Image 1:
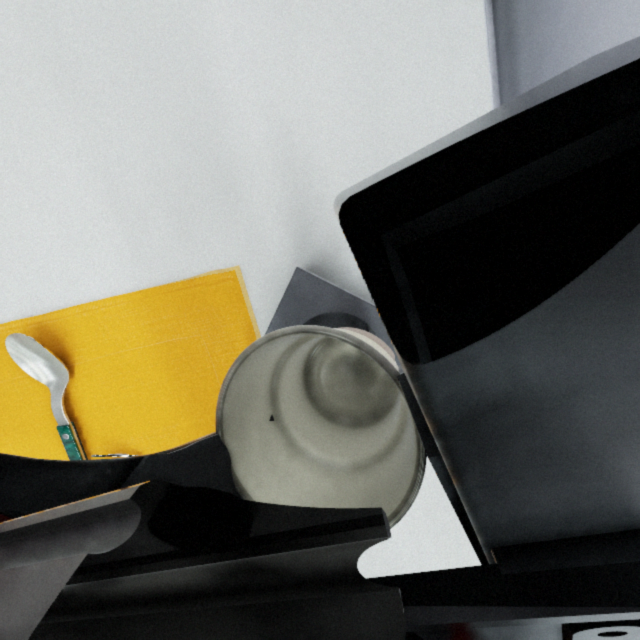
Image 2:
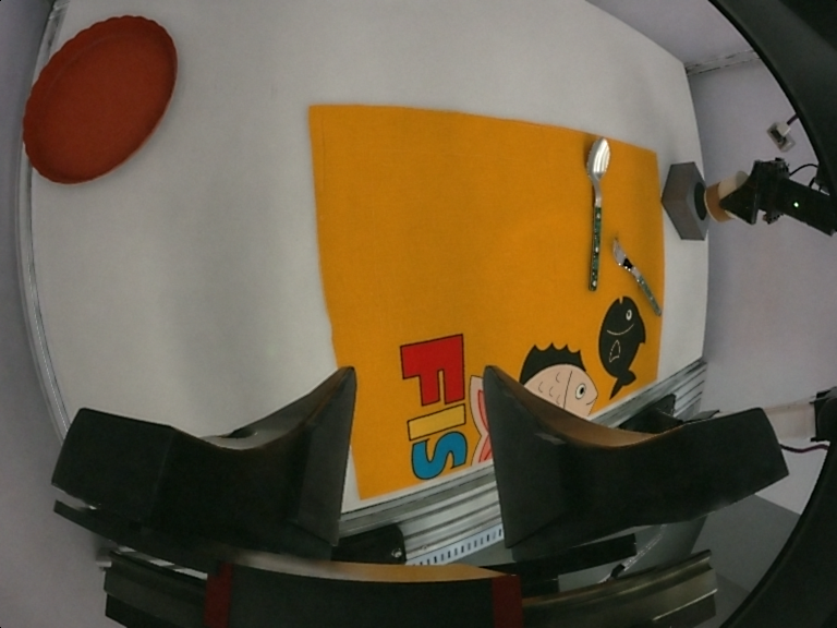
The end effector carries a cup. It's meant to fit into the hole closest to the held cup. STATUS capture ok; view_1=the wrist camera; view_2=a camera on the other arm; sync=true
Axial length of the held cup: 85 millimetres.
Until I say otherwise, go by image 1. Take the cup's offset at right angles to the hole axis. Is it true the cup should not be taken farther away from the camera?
Yes
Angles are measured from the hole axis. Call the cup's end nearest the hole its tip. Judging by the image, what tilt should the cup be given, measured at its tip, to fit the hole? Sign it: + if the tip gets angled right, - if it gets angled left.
-14°
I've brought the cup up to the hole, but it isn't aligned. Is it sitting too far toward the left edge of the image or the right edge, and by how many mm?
The right edge, 6.6 mm
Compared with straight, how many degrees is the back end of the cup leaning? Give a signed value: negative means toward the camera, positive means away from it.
-13°
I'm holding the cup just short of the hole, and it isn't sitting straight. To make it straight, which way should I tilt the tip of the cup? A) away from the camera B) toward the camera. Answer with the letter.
B
